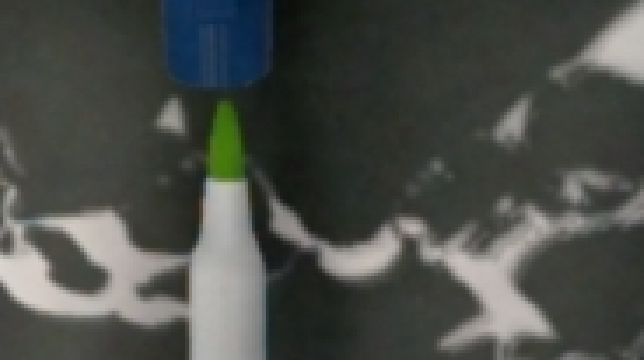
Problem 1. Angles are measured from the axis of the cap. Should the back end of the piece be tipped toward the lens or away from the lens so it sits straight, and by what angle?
Away from the lens, 16.3°

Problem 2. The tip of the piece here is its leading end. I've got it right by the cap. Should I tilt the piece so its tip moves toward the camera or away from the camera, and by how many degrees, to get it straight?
Tip toward the camera, 16.3°

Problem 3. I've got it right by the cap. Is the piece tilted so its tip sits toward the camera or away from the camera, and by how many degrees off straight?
Tip away from the camera, 16.3°

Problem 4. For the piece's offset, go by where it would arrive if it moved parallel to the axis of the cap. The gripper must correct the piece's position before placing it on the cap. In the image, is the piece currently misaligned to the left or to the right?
To the right

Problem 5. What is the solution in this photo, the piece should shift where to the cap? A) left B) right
A

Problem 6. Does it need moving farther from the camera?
Yes.
